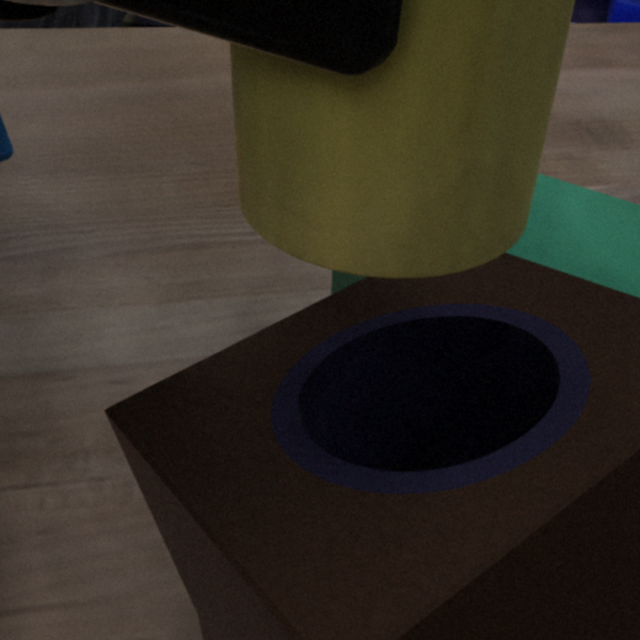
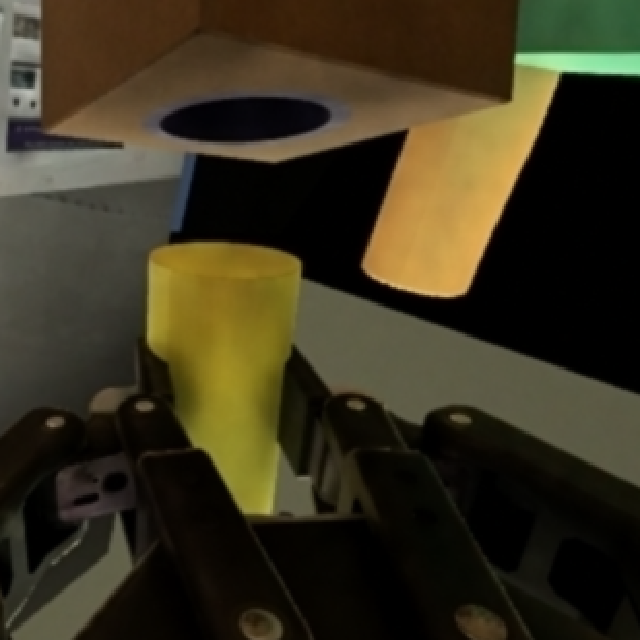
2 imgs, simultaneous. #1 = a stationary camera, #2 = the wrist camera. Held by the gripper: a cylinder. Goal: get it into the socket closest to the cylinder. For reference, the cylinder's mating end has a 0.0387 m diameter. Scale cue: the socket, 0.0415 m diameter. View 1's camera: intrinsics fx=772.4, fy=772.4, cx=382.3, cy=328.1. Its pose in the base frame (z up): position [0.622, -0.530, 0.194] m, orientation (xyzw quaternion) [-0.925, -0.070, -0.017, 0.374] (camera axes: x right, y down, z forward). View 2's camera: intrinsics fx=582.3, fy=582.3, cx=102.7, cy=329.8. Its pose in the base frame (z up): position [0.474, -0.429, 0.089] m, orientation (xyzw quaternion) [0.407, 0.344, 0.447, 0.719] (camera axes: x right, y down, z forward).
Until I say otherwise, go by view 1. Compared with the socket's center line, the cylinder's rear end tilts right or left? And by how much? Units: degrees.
13° right
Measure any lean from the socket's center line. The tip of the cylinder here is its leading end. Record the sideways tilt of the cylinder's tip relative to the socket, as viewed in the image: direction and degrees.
Left, 13°
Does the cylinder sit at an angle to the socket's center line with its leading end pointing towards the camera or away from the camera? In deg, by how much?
8° away
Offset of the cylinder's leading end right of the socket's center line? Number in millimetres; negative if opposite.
-1.0
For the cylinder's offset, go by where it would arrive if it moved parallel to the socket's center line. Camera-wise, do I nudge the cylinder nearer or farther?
farther
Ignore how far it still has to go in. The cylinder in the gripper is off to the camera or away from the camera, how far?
To the camera, 3.6 mm.
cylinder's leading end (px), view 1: (382, 199)
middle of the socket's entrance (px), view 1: (425, 382)
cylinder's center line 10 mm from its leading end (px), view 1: (387, 128)
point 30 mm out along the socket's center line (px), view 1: (391, 207)
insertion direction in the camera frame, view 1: [0.18, 0.85, 0.50]
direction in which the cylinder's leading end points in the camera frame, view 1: [-0.06, 0.79, 0.61]
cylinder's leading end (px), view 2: (223, 257)
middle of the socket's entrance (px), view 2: (243, 123)
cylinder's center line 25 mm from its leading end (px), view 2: (216, 348)
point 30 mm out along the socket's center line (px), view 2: (239, 246)
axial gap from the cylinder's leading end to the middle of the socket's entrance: 32.7 mm
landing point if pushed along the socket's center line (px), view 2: (227, 124)
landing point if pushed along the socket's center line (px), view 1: (421, 397)
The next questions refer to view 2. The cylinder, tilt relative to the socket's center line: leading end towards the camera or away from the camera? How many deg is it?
15° towards
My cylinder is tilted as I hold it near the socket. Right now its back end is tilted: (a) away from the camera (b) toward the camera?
a
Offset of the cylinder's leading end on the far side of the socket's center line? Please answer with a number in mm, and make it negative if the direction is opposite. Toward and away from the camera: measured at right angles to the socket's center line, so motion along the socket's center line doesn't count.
0.2
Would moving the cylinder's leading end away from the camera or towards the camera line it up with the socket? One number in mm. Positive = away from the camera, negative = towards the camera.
-0.2
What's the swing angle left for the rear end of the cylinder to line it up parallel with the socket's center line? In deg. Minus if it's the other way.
-3
